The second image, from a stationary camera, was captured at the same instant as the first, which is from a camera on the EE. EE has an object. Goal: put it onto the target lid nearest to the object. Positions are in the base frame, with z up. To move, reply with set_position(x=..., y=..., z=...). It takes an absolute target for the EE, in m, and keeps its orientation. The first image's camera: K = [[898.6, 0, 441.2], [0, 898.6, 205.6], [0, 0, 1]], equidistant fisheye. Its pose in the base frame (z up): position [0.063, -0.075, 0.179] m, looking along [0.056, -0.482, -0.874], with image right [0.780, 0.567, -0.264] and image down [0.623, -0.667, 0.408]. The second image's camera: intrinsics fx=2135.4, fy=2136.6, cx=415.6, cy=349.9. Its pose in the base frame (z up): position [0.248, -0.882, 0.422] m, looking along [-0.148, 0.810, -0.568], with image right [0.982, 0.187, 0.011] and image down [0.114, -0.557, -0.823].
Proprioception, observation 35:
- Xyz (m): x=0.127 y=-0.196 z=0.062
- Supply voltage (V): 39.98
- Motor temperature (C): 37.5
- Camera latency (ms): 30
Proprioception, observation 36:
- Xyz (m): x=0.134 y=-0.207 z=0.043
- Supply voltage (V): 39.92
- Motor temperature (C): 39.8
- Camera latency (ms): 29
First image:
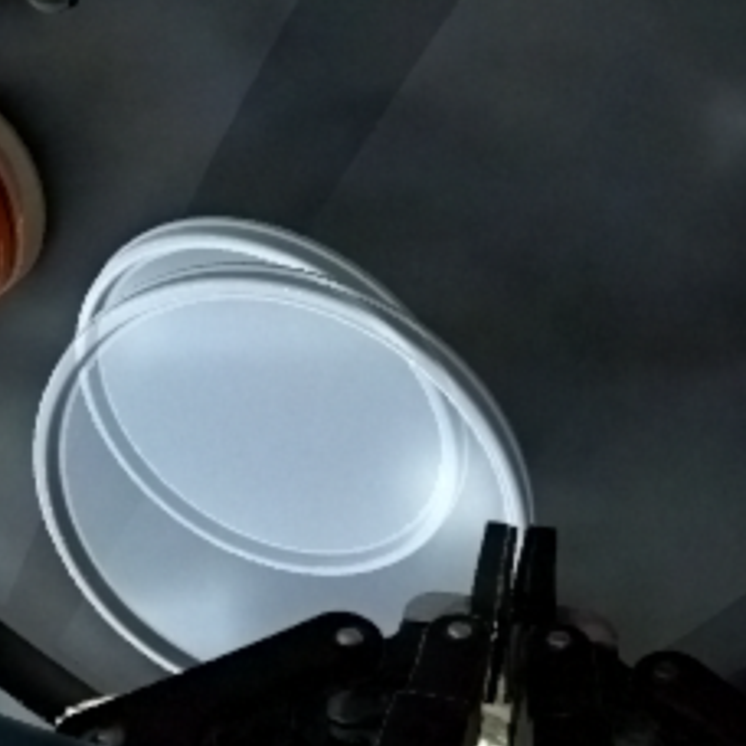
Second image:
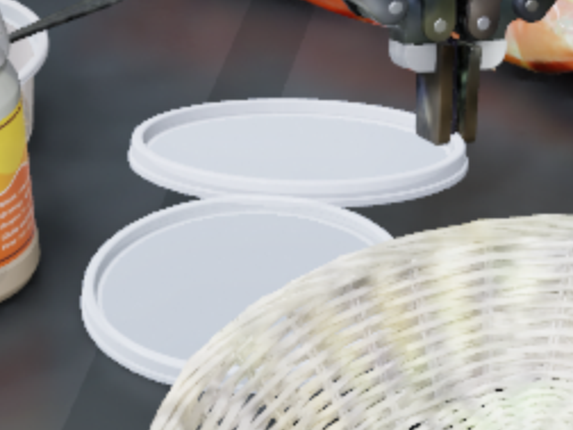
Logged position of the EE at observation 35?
x=0.127 y=-0.196 z=0.062
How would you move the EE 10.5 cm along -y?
set_position(x=0.134, y=-0.312, z=0.043)
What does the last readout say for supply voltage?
39.92 V
